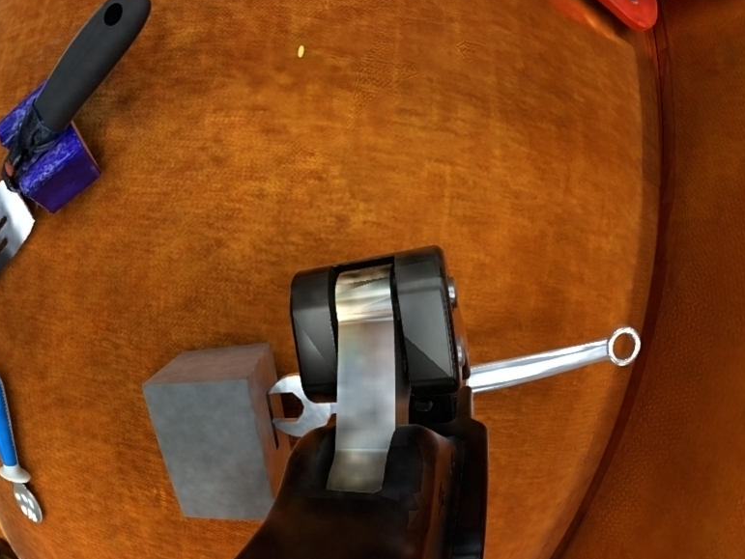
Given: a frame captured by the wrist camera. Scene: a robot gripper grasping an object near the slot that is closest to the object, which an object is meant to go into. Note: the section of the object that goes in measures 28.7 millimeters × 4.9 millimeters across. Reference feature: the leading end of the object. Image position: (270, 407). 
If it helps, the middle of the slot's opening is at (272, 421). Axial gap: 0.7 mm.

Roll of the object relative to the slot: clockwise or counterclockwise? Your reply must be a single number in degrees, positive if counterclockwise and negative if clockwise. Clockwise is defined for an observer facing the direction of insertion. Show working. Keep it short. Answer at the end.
Across its leading end, its midline runs from (267, 390) to (274, 425)
Matched to the slot, that would run from (266, 391) to (274, 423)
So it's rolled about 9° clockwise
Answer: -9
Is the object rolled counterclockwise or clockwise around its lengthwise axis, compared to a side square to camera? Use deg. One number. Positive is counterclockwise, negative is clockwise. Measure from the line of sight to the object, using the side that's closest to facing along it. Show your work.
Across its leading end, its midline runs from (267, 390) to (274, 425)
Square to the camera, that would run from (269, 389) to (272, 426)
So it's rolled about 17° counterclockwise
Answer: +17
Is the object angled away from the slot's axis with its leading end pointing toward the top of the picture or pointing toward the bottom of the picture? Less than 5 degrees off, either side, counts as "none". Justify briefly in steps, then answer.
Leading end at (270, 407)
50 mm back along its center line: (384, 395)
If it were straight, that would be at (384, 396)
The difference has a component of 1.5 px toward the top of the picture
At about 2.34 px/mm, that's 1.5 / 2.34 = 0.6 mm
Its rear end leans asin(0.6 / 50) = 1° that way, so its leading end points toward the bottom of the picture
Answer: none
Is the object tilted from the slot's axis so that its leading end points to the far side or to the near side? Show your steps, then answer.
If it were straight, the object would be seen about 76° from end-on
It's seen about 70° from end-on
Its rear end leans 76 - 70 = 6° to the near side, so its leading end points to the far side
Answer: far side
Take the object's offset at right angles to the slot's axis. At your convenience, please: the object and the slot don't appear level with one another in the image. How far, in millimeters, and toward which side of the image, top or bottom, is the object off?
Toward the top, 6.1 mm
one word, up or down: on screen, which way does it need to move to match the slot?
down
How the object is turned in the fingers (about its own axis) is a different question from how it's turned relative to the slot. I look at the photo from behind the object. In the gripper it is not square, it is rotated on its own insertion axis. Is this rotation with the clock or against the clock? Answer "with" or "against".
with
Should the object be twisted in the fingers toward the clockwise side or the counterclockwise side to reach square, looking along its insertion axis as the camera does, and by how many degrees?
the counterclockwise side, 8 degrees
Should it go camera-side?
No.
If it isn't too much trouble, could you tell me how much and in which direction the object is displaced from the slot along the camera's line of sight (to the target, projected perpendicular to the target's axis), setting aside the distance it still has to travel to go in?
4.5 mm toward the camera
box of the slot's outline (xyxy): [265, 389, 279, 451]
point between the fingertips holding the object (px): (445, 385)
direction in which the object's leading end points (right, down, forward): [-0.95, 0.18, 0.26]
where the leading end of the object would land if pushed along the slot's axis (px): (269, 407)
